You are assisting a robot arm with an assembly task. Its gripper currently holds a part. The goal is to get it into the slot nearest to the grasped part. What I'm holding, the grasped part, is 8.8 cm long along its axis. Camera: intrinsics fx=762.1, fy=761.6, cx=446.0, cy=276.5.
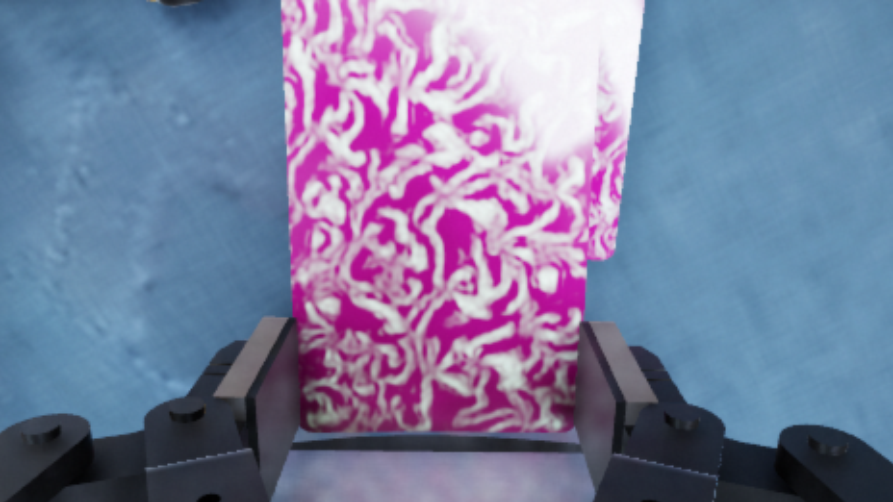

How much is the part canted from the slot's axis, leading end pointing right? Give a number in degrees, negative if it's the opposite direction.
0

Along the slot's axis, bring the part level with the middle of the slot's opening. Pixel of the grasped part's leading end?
[437, 454]

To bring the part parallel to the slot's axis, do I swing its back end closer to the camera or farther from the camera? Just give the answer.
Closer

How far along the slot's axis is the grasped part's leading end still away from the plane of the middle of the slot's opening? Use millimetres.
5.4 mm

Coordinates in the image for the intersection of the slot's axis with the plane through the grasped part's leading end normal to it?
[436, 421]

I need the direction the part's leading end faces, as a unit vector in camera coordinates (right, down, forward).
[-0.01, 0.97, 0.24]

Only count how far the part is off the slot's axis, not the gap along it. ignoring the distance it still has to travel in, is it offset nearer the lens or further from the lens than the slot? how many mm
nearer the lens, 4.4 mm

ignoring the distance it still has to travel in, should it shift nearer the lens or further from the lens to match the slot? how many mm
further from the lens, 4.4 mm

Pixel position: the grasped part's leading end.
[437, 432]

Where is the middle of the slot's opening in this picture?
[436, 443]
